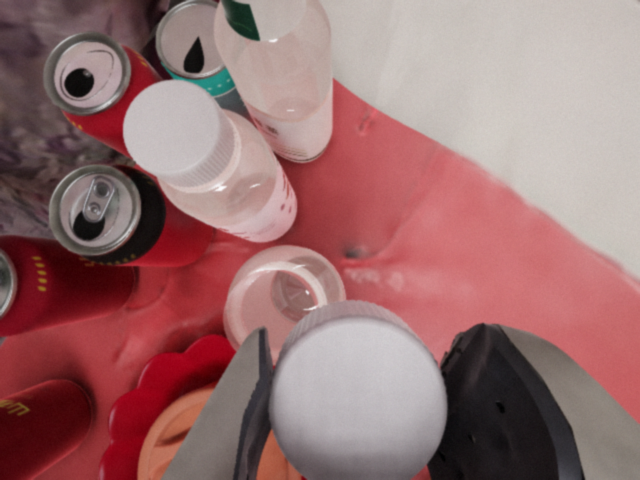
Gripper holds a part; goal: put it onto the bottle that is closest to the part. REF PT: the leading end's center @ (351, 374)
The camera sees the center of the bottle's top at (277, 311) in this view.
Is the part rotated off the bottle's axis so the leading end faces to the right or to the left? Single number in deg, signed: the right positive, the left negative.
-2
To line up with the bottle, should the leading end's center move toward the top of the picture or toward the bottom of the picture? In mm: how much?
11.4 mm up
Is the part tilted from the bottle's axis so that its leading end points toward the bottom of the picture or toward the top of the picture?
up
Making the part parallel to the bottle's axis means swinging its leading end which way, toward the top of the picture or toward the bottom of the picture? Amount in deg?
5 degrees down
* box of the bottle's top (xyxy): [230, 263, 324, 360]
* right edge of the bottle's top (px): (325, 311)
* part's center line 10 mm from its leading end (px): (354, 391)
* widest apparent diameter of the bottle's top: 98 px
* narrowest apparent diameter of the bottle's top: 94 px
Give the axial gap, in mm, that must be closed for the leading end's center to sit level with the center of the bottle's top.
Hard to tell from nearly end-on: probably 41 to 56 mm. A side view would help.
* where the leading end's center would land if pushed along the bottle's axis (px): (344, 338)
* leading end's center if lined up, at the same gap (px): (248, 332)
